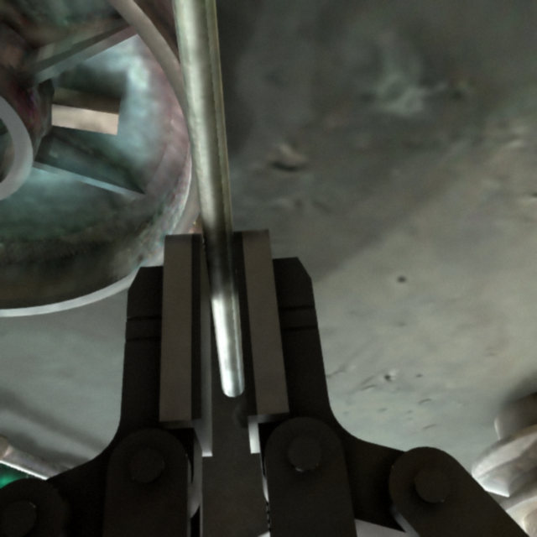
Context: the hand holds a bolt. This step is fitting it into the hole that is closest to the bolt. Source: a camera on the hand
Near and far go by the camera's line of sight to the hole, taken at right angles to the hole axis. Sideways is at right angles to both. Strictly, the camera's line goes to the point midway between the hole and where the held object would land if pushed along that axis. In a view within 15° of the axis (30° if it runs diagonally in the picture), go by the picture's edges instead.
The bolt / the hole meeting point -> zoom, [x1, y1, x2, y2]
[160, 290, 320, 450]
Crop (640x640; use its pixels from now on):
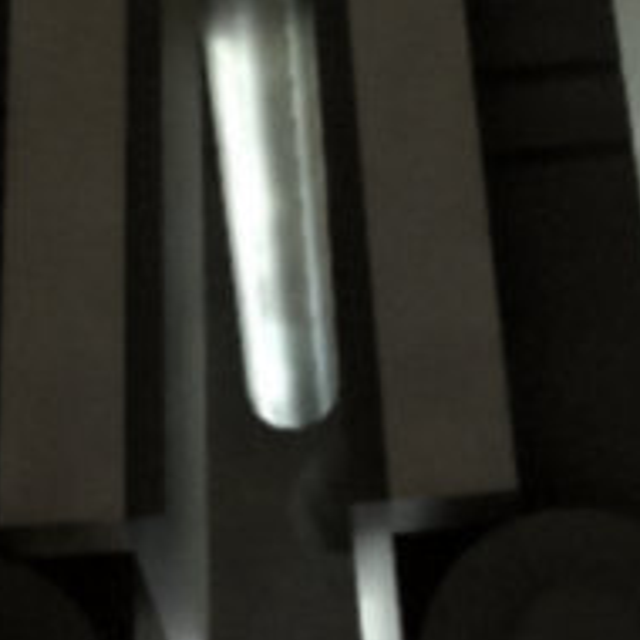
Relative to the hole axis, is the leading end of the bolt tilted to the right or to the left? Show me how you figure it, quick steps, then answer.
Leading end at (293, 388)
30 mm back along its center line: (266, 123)
If it were straight, that would be at (183, 140)
The difference has a component of 82.5 px to the right
At about 17.95 px/mm, that's 82.5 / 17.95 = 4.6 mm
Its back end leans asin(4.6 / 30) = 9° that way, so its leading end points to the left
Answer: left
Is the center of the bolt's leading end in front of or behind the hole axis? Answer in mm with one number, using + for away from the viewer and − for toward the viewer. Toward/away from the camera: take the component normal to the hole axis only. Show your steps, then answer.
Leading end at (293, 388), hole at (348, 498)
Gap along the axis ≈ 19.8 mm
Pushed straight in, it lands at (351, 518)
Its miss has a component of 19.3 px toward the viewer
Scale that way ≈ 12.73 px/mm
Offset = 19.3 / 12.73 = 1.5 mm
Answer: -1.5
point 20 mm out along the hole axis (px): (290, 366)
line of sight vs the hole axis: 28 deg
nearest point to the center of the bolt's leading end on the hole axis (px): (291, 367)
